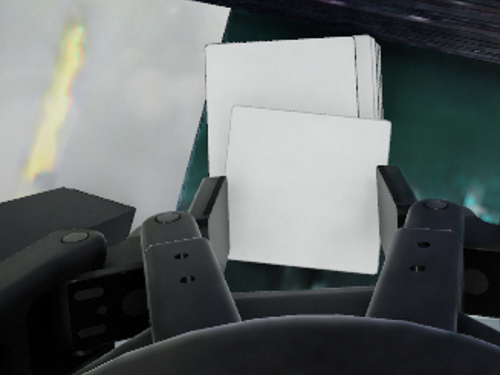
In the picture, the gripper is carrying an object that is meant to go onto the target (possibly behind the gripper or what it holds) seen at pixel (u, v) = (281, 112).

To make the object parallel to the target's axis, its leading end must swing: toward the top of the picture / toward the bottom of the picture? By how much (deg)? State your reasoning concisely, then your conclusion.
Leading end at (304, 188)
10 mm back along its center line: (304, 193)
If it were straight, that would be at (299, 192)
The difference has a component of 0.4 px toward the bottom of the picture
At about 3.6 px/mm, that's 0.4 / 3.6 = 0.1 mm
Its tail end leans asin(0.1 / 10) = 1° that way, so its leading end points toward the top of the picture
=> down, 1°

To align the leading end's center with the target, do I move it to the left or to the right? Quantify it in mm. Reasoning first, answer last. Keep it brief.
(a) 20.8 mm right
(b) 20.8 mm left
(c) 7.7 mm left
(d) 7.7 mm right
Leading end at (304, 188), target at (281, 112)
Gap along the axis ≈ 4.3 mm
Pushed straight on, it lands at (305, 186)
Its miss has a component of 24.8 px to the right
Scale that way ≈ 3.22 px/mm
Offset = 24.8 / 3.22 = 7.7 mm
=> c

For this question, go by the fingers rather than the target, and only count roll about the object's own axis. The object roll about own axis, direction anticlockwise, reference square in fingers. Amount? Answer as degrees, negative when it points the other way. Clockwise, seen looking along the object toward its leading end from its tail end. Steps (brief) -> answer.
Across its leading end, its midline runs from (224, 179) to (383, 196)
Square in the fingers, that would run from (224, 191) to (384, 184)
So it's rolled about 9° clockwise
=> -9

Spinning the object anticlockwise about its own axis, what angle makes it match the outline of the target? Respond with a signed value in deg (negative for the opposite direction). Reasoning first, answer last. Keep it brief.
Across its leading end, its midline runs from (224, 179) to (383, 196)
Matched to the target, that would run from (224, 191) to (384, 184)
So it's rolled about 8° clockwise
=> 8

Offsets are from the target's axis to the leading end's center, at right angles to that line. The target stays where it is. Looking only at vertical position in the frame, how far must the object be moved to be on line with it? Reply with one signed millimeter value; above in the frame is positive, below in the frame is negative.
+22.5 mm

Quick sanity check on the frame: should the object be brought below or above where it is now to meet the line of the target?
Above
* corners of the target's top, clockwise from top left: (203, 43), (355, 34), (363, 184), (207, 188)
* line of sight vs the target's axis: 10°
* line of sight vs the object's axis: 9°
